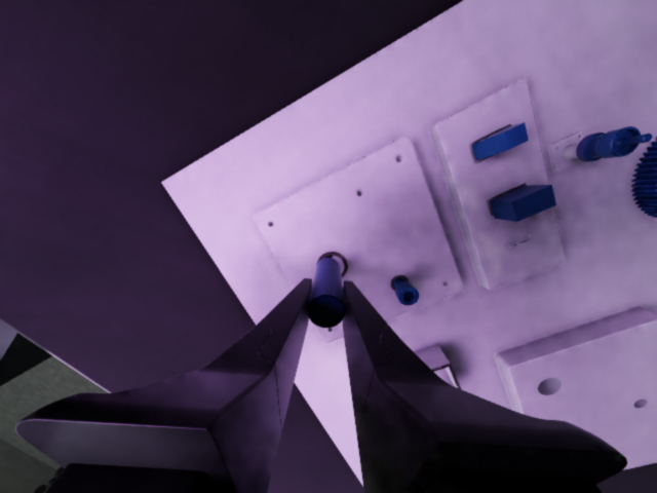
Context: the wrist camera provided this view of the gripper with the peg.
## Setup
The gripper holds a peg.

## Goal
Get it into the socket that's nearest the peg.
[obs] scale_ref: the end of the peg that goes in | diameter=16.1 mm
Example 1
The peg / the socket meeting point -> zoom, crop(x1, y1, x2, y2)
crop(290, 230, 400, 340)
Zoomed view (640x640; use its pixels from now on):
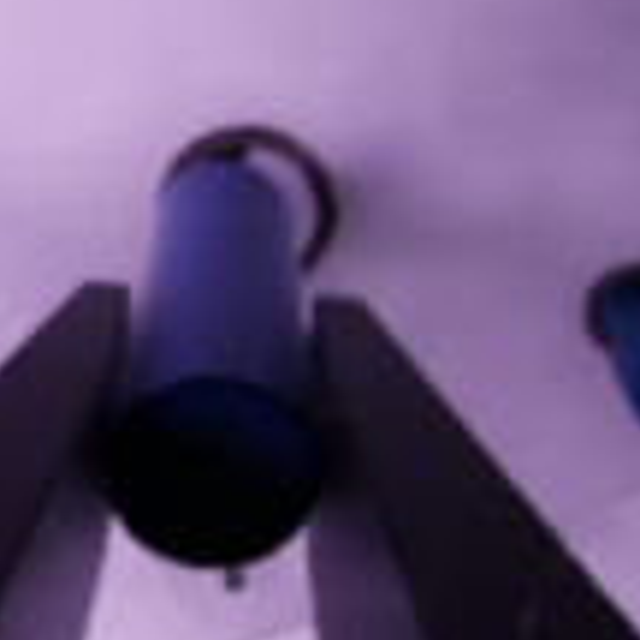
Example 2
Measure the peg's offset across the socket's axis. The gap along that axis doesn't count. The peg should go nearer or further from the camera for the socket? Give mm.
Further, 1.4 mm.
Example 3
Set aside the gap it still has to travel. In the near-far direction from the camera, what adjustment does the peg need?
Move it farther from the camera.
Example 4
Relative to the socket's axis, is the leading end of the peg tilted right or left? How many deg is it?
left, 1 deg
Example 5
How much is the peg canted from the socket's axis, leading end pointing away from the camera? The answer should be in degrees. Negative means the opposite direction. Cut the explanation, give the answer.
0
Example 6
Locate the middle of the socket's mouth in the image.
[245, 214]
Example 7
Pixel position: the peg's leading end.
[223, 225]
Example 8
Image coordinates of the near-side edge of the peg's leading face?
[228, 157]
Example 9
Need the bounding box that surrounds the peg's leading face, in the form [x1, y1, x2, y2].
[153, 157, 294, 290]
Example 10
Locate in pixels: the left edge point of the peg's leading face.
[153, 220]
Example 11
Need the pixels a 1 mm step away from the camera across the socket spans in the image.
7.8
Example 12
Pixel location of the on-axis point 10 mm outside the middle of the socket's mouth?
[243, 246]
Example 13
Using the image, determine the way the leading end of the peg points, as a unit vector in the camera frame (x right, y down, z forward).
[0.01, -0.26, 0.96]
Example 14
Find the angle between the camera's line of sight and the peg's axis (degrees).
22 deg
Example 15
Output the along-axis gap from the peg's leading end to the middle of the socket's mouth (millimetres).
7.5 mm
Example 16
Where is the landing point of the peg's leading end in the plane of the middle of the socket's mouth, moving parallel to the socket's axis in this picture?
[226, 202]
